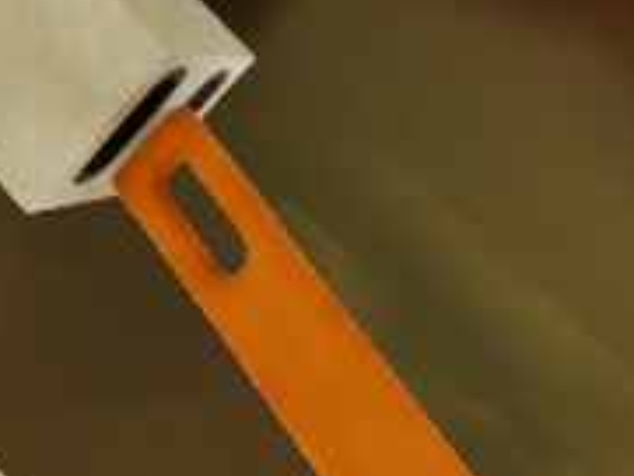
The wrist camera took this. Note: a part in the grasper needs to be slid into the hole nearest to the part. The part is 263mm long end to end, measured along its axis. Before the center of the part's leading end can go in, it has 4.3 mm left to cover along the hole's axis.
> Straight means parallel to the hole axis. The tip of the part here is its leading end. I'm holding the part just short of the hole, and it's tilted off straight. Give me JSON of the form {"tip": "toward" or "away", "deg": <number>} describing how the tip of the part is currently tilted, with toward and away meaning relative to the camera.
{"tip": "away", "deg": 18}
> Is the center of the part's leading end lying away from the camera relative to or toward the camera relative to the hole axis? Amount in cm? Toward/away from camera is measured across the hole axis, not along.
Can't tell exactly from this view: somewhere between 0.7 cm toward and 0.4 cm away. I'd look again from closer, or from another side.
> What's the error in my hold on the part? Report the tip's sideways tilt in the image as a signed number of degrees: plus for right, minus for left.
6°
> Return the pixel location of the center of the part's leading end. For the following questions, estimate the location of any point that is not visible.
[146, 142]
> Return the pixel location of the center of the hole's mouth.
[130, 127]
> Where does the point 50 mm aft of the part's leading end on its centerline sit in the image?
[295, 344]
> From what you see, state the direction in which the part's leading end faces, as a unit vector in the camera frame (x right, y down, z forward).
[-0.48, -0.74, 0.47]
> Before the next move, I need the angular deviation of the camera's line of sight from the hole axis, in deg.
75°
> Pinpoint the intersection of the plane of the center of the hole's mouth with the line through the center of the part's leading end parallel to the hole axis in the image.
[131, 125]
